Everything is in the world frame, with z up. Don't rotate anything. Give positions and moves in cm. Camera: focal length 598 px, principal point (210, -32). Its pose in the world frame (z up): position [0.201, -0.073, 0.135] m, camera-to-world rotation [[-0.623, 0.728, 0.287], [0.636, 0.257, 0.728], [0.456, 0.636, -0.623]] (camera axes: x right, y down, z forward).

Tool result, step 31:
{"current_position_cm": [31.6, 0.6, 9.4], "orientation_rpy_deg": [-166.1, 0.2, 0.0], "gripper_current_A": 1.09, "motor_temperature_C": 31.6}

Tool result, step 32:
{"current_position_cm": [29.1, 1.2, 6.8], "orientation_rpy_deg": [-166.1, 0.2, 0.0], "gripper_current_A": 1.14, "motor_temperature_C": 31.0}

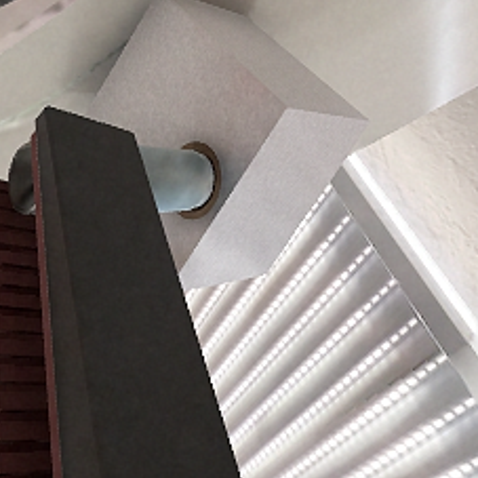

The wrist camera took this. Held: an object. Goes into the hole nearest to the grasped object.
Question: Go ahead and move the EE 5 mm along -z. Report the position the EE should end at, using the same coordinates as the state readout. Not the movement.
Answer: [29.1, 1.2, 6.3]

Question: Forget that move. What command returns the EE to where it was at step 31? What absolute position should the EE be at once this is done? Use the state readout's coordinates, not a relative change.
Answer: [31.6, 0.6, 9.4]

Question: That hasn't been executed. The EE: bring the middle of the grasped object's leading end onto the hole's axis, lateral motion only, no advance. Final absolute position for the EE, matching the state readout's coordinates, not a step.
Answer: [29.5, 1.2, 6.6]
